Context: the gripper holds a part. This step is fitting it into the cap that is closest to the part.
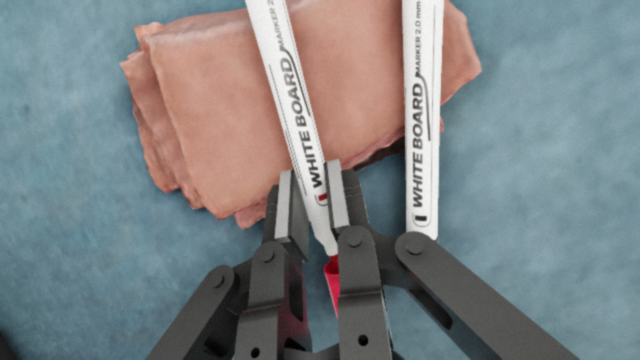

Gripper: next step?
It's lined up and straight, so push it straight in.
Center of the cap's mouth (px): (337, 266)
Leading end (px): (335, 262)
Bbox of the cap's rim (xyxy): [325, 258, 349, 274]
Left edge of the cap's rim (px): (325, 270)
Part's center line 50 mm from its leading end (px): (310, 169)
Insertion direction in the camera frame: [0.26, 0.93, 0.27]
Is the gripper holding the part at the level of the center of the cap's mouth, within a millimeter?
No
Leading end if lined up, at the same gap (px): (335, 260)
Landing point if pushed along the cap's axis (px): (337, 268)
